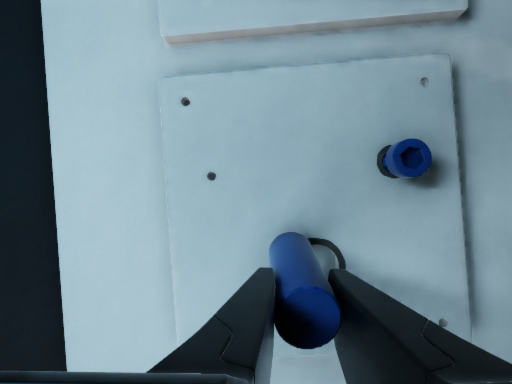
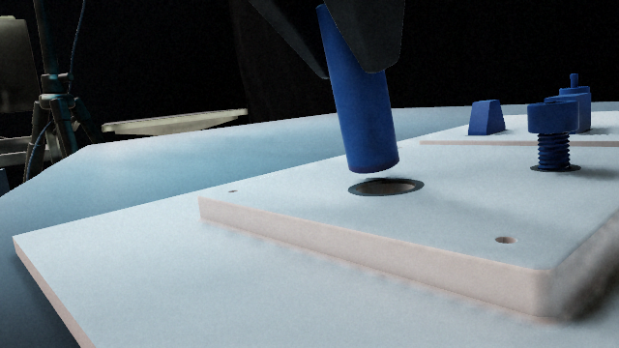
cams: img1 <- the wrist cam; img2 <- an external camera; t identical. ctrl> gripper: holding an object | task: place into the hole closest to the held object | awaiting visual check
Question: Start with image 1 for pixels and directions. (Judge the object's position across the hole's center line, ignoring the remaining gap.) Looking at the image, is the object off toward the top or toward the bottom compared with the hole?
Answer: It's off toward the top of the image.
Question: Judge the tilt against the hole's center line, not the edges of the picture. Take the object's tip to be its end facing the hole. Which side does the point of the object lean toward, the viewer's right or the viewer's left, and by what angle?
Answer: The viewer's left, 2°
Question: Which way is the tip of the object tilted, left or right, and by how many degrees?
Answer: Left, 2 degrees
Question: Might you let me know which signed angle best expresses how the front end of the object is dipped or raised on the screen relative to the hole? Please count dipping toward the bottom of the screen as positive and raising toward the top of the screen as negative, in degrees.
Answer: -9°
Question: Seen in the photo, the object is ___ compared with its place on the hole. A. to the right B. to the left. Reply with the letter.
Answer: B
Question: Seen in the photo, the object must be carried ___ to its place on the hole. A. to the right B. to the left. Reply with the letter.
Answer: A
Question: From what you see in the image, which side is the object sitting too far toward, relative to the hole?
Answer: The left
